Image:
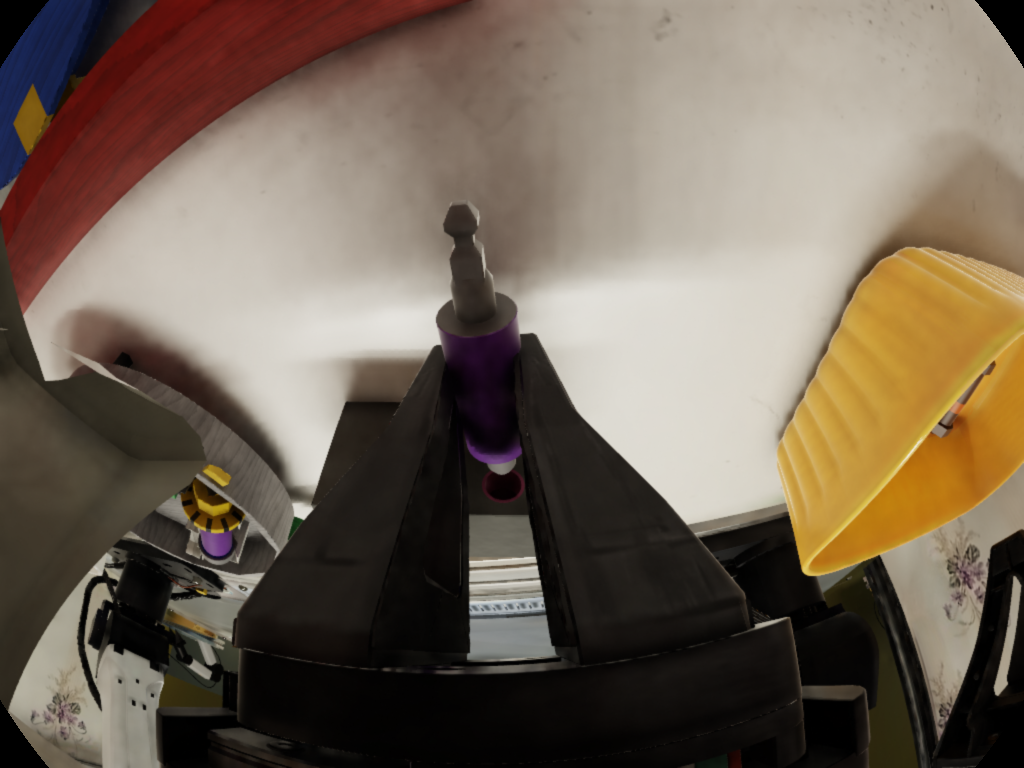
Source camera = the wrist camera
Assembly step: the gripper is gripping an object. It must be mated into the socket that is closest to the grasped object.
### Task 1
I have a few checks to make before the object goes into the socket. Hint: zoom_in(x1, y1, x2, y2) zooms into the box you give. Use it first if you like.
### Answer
zoom_in(430, 380, 580, 530)
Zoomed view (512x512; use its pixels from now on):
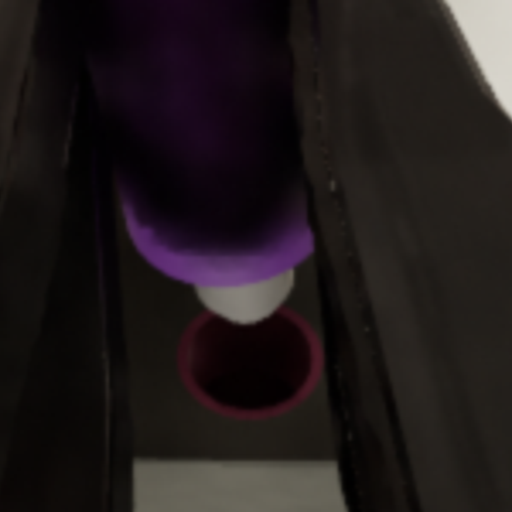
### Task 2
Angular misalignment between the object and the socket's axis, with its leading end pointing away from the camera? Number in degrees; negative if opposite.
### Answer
1.3
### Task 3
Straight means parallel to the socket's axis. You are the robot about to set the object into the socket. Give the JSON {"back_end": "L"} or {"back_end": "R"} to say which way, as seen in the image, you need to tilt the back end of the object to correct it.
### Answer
{"back_end": "R"}
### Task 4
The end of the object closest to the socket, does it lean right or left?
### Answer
It leans right.
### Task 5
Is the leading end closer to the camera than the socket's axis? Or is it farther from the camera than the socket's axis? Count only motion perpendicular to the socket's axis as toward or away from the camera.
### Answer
farther
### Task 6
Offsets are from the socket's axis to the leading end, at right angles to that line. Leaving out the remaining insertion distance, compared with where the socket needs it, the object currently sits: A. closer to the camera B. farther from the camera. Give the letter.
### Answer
B
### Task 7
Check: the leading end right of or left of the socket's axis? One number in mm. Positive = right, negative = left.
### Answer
-0.4
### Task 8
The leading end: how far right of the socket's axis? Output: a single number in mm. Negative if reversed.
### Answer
-0.4
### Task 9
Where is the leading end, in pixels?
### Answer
[247, 296]
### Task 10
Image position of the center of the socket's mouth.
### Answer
[250, 357]
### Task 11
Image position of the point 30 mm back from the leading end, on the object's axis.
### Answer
[208, 72]
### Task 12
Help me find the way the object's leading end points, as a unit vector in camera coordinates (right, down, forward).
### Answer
[0.08, 0.72, 0.69]
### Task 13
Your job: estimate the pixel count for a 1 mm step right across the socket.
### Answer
10.6
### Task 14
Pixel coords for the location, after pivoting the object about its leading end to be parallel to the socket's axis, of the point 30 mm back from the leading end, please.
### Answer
[253, 65]
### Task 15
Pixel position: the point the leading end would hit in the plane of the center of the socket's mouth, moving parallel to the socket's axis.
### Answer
[246, 333]
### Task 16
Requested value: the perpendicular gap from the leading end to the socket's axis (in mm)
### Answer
2.8 mm
